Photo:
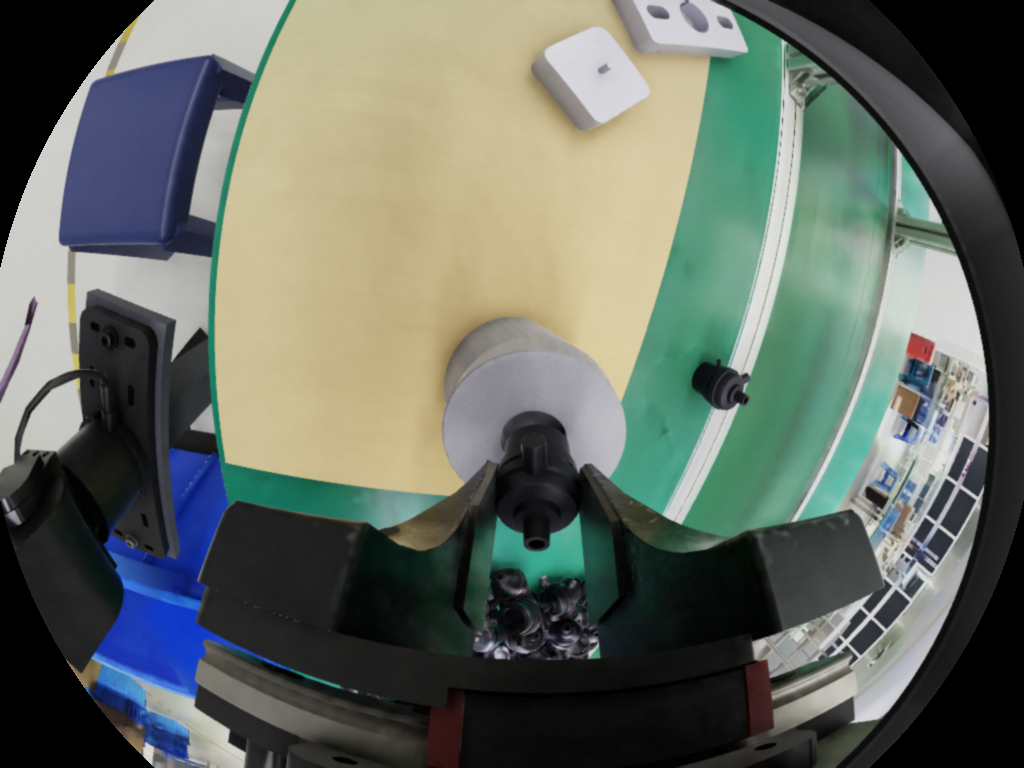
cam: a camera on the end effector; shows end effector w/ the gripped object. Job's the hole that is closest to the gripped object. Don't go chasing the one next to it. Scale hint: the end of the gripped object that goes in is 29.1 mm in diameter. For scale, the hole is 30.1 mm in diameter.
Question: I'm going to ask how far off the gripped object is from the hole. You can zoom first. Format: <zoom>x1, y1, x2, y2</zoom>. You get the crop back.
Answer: <zoom>430, 360, 640, 570</zoom>
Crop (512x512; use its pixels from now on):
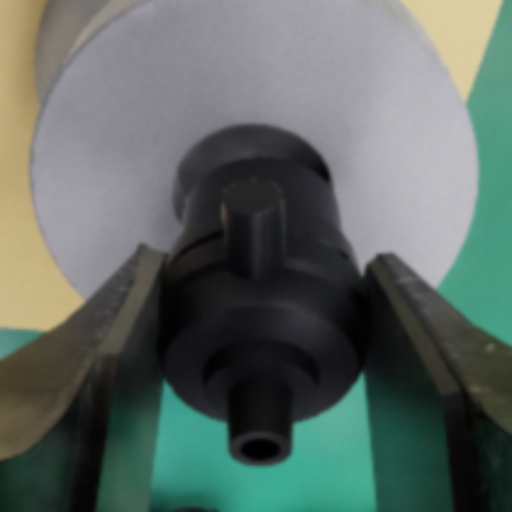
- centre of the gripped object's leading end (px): [261, 219]
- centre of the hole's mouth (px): [252, 197]
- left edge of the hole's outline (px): [171, 194]
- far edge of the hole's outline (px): [250, 264]
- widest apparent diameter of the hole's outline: 162 px
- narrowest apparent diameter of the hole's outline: 140 px
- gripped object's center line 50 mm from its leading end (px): [260, 447]
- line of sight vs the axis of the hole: 30°
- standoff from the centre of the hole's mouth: 4.8 mm
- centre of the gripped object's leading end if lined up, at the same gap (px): [252, 210]
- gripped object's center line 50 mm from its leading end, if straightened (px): [257, 408]

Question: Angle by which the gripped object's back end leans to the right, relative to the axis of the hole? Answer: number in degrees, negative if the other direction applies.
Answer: 1

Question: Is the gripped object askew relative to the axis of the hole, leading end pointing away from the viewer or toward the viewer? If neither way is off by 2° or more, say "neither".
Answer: toward

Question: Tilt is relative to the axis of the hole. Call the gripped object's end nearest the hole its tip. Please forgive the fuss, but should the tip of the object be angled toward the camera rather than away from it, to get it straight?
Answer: No

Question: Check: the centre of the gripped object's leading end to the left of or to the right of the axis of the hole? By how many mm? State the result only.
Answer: right, 1.8 mm

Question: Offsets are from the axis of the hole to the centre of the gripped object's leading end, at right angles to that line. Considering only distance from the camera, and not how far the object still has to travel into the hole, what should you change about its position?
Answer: Move it closer to the camera

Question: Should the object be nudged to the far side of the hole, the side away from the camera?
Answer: No
